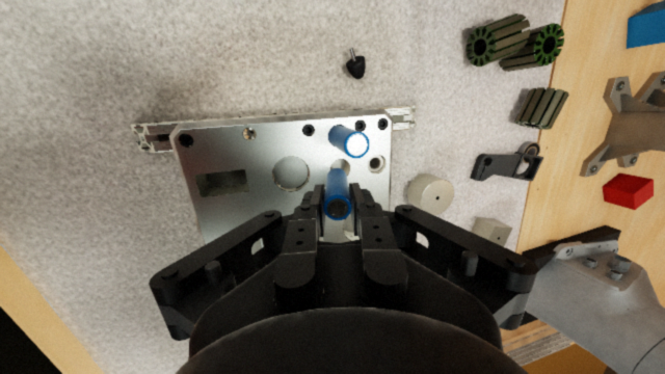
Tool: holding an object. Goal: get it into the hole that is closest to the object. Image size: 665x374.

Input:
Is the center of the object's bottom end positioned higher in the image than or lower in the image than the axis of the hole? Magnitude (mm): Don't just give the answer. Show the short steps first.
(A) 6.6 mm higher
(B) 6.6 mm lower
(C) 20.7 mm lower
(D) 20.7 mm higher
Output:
Leading end at [336, 177], hole at [340, 169]
Gap along the axis ≈ 3.3 mm
Pushed straight in, it lands at [335, 176]
Its miss has a component of 6.9 px down in the image
Scale that way ≈ 1.05 px/mm
Offset = 6.9 / 1.05 = 6.6 mm
So: B
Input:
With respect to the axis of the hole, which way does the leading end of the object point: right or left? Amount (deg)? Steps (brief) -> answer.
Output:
Leading end at [336, 177]
50 mm back along its center line: [337, 199]
If it were straight, that would be at [354, 198]
The difference has a component of 16.8 px left
At about 1.39 px/mm, that's 16.8 / 1.39 = 12.1 mm
Its back end leans asin(12.1 / 50) = 14° that way, so its leading end points right
So: Right, 14 deg
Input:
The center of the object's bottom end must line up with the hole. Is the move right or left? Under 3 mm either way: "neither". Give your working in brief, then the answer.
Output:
Leading end at [336, 177], hole at [340, 169]
Gap along the axis ≈ 3.3 mm
Pushed straight in, it lands at [335, 176]
Its miss has a component of 4.4 px left
Scale that way ≈ 1.06 px/mm
Offset = 4.4 / 1.06 = 4.2 mm
So: Right
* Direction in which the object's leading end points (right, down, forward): [0.01, -0.35, 0.94]
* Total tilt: 14 deg
